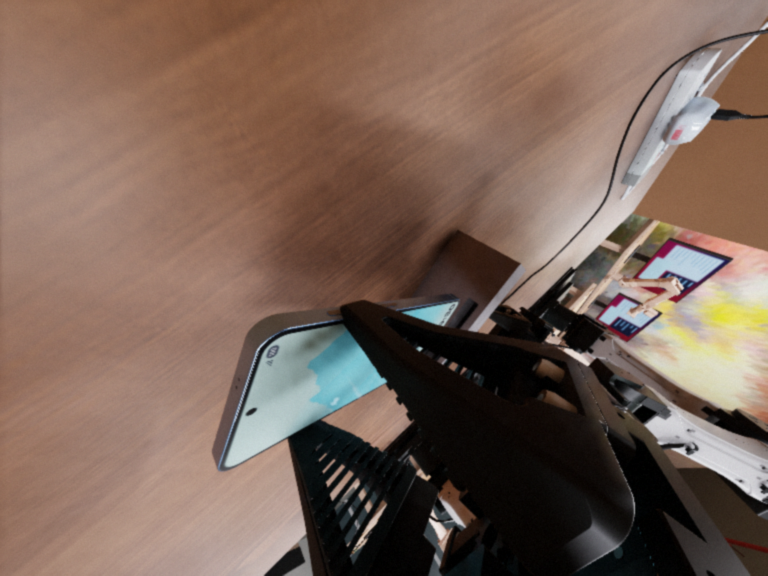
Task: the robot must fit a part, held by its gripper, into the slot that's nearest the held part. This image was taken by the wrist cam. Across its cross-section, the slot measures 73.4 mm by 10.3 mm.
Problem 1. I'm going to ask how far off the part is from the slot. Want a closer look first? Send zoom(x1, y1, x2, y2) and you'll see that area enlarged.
zoom(100, 146, 530, 576)
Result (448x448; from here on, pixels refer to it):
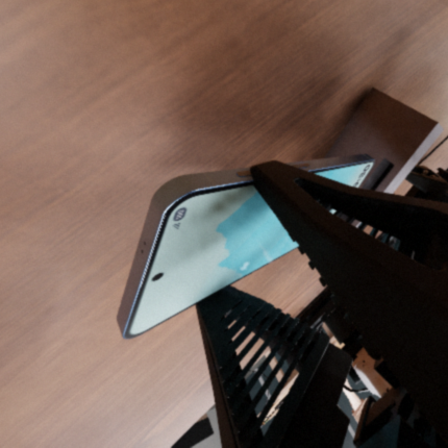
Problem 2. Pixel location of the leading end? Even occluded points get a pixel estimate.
(349, 193)
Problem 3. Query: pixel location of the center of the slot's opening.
(362, 196)
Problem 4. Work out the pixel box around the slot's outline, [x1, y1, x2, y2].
[334, 157, 394, 232]
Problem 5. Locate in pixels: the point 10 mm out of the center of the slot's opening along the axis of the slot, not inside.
(357, 195)
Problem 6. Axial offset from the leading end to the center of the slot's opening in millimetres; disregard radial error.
28 mm
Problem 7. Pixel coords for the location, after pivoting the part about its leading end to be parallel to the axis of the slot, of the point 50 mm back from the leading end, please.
(312, 191)
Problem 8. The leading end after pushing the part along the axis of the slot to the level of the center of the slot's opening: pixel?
(363, 194)
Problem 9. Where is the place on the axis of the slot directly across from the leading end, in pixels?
(348, 195)
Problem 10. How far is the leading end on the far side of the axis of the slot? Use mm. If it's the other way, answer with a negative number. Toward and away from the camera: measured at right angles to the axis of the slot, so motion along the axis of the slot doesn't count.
-1
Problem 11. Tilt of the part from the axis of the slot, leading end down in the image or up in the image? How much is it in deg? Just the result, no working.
up, 11 deg
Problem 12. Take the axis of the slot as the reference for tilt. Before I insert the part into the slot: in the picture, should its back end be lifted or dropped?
Lifted
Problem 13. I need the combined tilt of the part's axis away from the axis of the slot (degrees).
11 deg
